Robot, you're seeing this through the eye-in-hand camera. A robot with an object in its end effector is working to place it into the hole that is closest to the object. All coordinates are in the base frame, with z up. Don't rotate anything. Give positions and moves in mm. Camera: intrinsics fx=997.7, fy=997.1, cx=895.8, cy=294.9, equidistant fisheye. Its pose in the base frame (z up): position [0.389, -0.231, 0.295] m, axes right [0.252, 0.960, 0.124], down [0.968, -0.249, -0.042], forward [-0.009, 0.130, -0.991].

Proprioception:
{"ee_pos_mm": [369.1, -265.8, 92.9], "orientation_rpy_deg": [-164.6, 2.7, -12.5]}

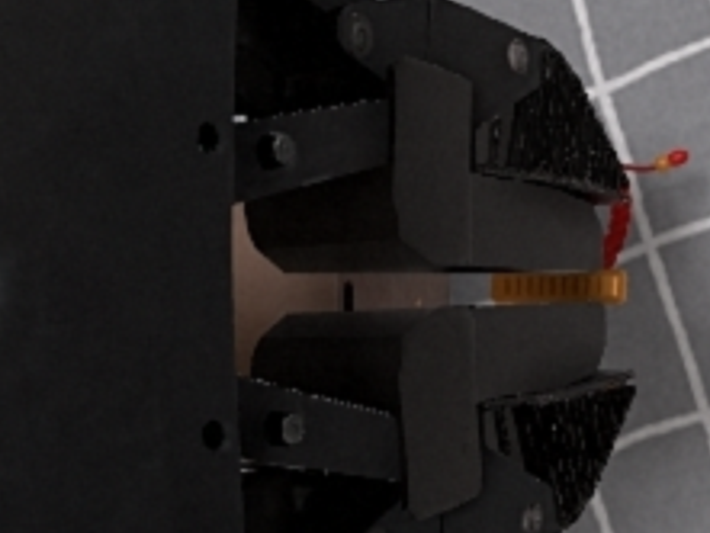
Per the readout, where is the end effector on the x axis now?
369.1 mm
